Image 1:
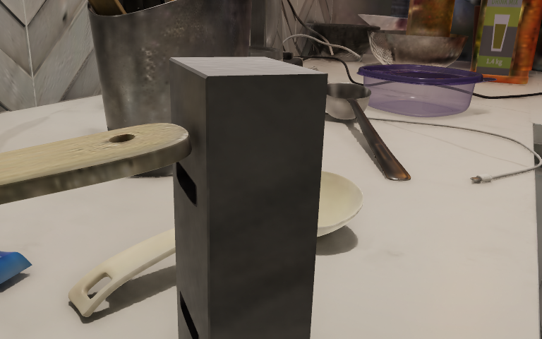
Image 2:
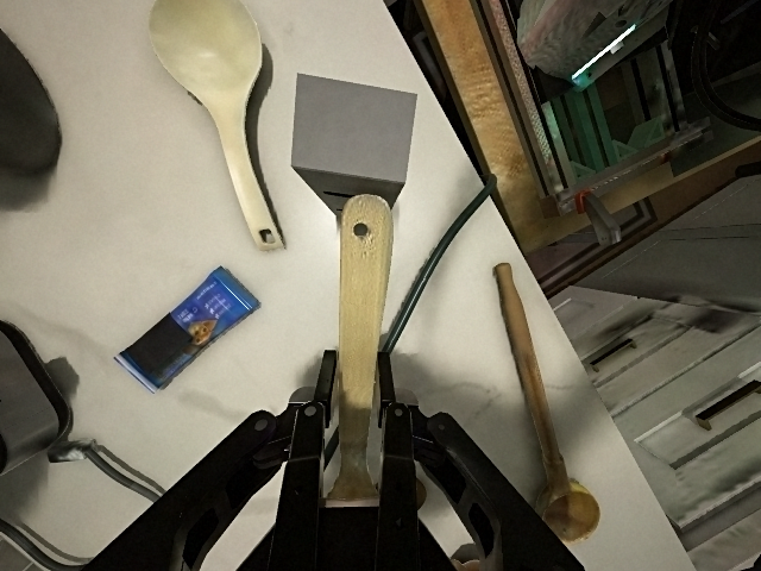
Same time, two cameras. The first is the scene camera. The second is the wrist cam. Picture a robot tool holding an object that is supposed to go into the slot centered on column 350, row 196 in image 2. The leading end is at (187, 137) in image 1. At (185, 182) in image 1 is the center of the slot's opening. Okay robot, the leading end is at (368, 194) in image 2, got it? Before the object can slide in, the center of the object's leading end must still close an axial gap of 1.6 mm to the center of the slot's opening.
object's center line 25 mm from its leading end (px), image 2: (366, 243)
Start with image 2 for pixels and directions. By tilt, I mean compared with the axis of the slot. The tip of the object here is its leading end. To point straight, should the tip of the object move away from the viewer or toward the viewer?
away
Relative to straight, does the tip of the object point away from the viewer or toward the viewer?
toward
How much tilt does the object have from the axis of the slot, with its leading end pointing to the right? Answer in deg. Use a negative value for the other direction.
-4
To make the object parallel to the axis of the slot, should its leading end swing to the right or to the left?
right
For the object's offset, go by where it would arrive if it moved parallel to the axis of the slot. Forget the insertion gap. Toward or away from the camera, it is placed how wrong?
Too much toward the camera
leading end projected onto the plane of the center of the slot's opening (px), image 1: (192, 137)
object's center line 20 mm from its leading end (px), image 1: (119, 153)
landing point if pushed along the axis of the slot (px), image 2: (369, 191)
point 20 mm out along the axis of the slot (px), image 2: (346, 231)
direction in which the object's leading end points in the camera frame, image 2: [0.07, -0.96, -0.28]
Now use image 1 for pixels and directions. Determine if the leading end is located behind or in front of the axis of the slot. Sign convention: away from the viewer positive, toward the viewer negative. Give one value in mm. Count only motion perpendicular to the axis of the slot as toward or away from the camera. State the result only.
-16
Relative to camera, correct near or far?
Far
